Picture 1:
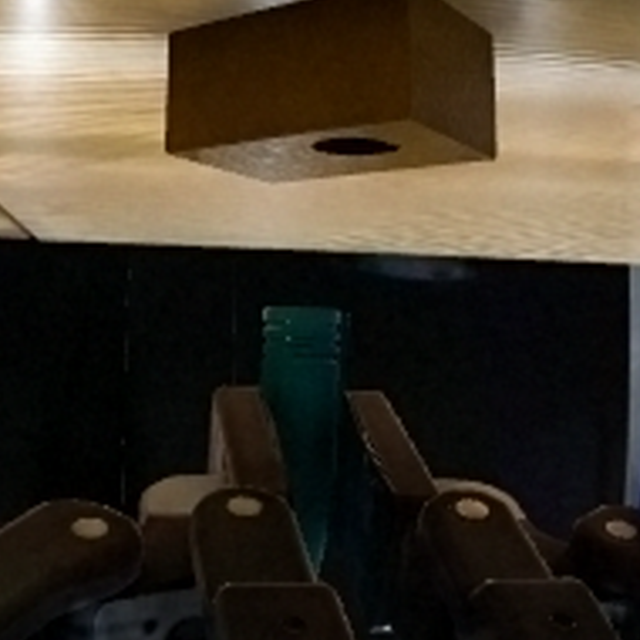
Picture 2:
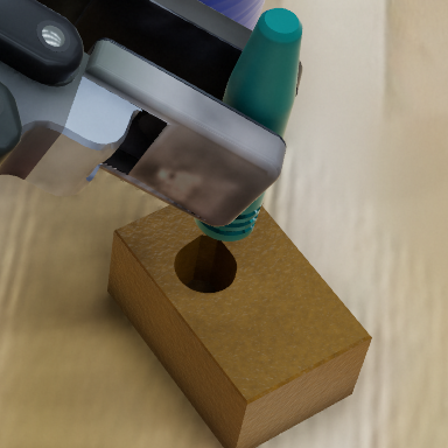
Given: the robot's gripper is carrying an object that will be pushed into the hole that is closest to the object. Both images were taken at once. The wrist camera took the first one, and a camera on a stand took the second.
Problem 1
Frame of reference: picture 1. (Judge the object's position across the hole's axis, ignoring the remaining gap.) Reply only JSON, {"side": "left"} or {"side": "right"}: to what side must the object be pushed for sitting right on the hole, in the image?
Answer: {"side": "right"}
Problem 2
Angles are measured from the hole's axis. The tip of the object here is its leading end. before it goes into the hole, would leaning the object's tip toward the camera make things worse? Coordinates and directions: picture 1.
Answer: yes
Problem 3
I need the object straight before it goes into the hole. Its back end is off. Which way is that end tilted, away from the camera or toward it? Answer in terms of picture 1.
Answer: Away from the camera.
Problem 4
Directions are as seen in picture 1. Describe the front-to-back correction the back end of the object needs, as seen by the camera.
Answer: Leaning toward the camera
